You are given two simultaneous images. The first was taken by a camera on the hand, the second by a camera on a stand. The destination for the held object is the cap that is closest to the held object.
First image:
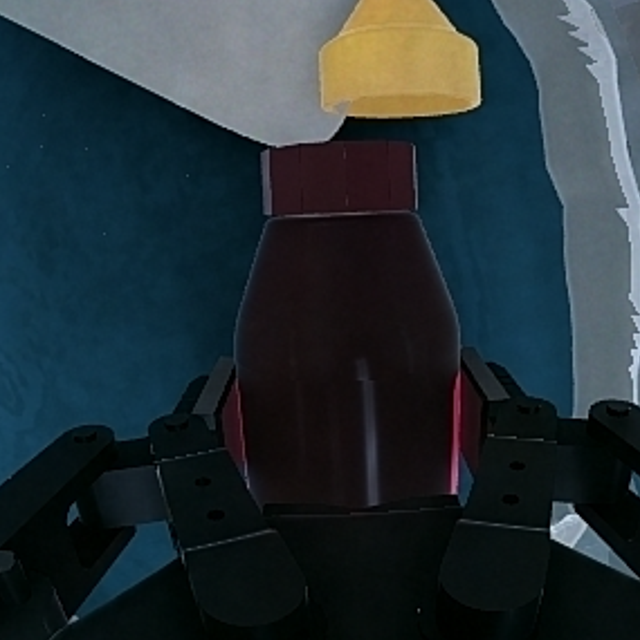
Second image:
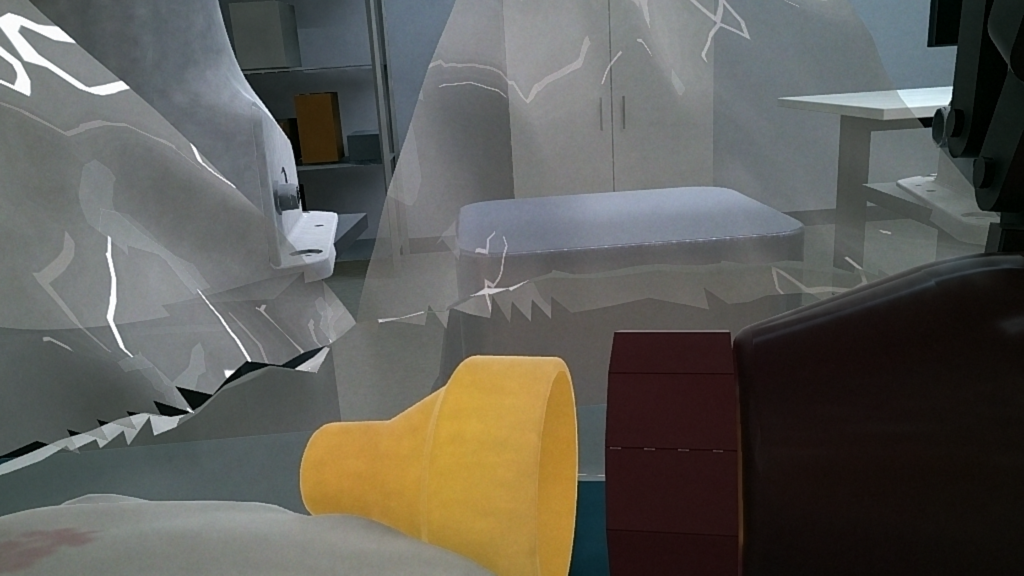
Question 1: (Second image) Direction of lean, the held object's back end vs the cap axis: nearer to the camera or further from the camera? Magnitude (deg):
0 deg
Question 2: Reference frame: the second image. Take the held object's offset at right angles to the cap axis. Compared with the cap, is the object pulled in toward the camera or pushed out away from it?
Pulled in
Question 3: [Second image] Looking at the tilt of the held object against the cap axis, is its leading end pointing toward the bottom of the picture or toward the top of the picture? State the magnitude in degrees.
down, 1 deg
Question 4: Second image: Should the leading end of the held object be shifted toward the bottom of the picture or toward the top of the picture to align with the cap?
down
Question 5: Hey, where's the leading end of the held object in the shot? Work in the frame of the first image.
(338, 148)
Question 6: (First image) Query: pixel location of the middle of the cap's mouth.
(401, 107)
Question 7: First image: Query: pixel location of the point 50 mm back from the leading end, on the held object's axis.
(347, 351)
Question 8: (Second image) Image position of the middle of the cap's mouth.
(559, 484)
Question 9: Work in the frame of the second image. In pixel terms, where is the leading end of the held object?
(618, 459)
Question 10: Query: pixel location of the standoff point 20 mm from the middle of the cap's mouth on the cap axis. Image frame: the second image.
(679, 491)
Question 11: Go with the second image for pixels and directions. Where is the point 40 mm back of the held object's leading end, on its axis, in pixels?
(930, 470)
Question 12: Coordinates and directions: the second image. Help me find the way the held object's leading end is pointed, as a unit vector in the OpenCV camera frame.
[-0.97, 0.01, 0.23]
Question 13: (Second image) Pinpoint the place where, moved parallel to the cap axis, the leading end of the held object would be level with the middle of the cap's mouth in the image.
(534, 455)
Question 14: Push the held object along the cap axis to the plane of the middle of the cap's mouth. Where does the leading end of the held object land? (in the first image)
(336, 99)
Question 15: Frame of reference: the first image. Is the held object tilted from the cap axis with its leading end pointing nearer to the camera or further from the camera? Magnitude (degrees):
further, 1 deg
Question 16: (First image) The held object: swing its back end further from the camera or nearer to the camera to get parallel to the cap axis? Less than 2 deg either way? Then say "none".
none
